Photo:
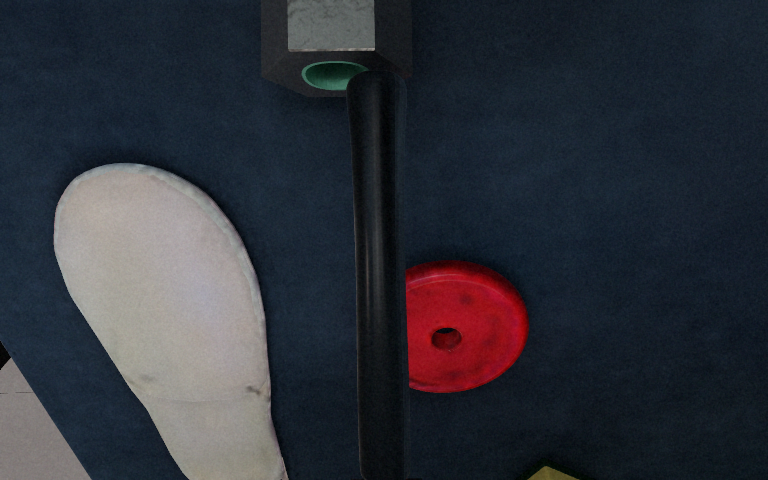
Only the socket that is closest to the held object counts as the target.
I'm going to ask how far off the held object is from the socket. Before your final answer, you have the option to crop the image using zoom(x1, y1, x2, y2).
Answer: zoom(200, 0, 640, 440)
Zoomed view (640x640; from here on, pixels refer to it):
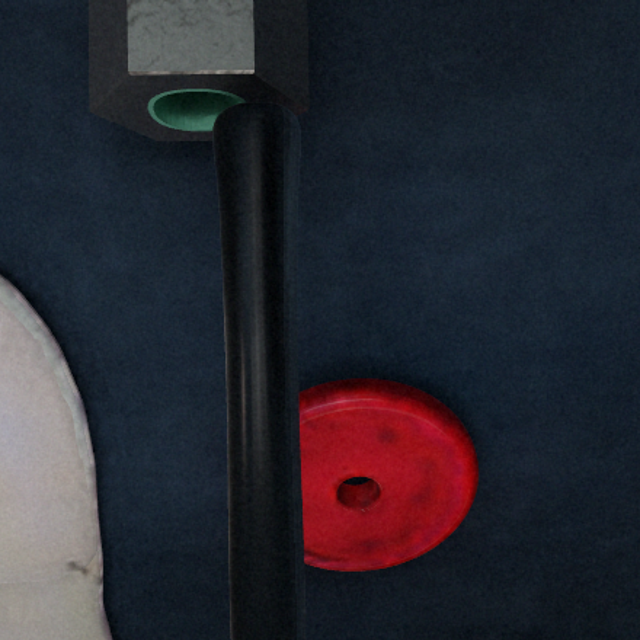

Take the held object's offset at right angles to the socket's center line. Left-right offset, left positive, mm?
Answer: -13 mm

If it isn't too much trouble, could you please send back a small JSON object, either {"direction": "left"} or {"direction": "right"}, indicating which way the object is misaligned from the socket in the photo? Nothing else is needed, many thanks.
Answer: {"direction": "right"}

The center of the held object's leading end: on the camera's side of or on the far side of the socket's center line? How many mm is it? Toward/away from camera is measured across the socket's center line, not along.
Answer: 10 mm to the camera's side

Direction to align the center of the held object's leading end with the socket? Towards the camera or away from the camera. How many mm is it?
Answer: 10 mm away

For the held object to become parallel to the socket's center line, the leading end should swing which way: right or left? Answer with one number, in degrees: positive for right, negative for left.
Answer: 0

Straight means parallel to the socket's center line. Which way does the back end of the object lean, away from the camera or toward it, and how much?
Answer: Away from the camera, 2 degrees.

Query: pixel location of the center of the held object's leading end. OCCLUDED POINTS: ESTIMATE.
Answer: (256, 115)

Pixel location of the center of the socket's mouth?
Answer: (199, 111)

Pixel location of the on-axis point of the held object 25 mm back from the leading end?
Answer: (258, 224)

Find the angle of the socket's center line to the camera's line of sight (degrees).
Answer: 70

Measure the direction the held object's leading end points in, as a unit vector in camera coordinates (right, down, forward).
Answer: [-0.02, -1.00, 0.00]

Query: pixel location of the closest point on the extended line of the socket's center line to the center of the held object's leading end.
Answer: (200, 129)

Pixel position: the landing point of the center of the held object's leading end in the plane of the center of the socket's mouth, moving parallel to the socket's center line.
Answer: (256, 96)
